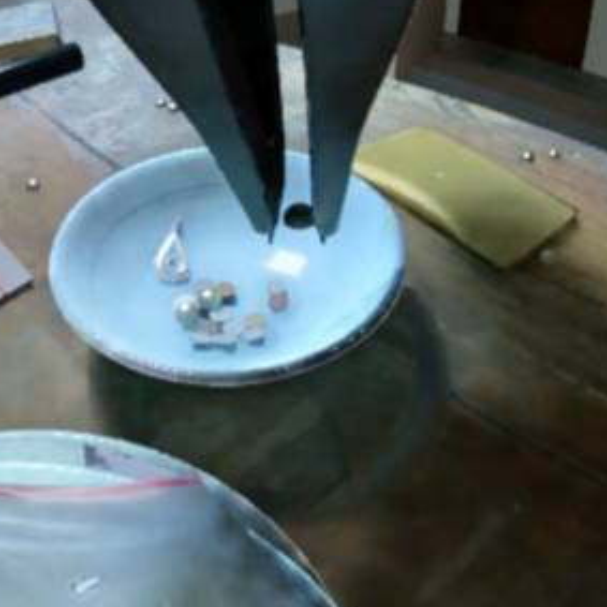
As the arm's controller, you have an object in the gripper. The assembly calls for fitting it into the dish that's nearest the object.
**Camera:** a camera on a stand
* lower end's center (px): (300, 219)
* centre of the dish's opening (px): (227, 230)
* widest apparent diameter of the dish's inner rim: 337 px
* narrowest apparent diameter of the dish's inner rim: 217 px
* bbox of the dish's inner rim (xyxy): [59, 149, 396, 368]
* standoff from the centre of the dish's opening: 0.9 cm
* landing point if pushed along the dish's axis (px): (298, 250)
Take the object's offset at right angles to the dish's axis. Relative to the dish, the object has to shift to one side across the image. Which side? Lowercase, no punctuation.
left
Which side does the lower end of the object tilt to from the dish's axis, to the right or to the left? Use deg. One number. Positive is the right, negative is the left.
6
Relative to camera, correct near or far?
Far
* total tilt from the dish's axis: 6°
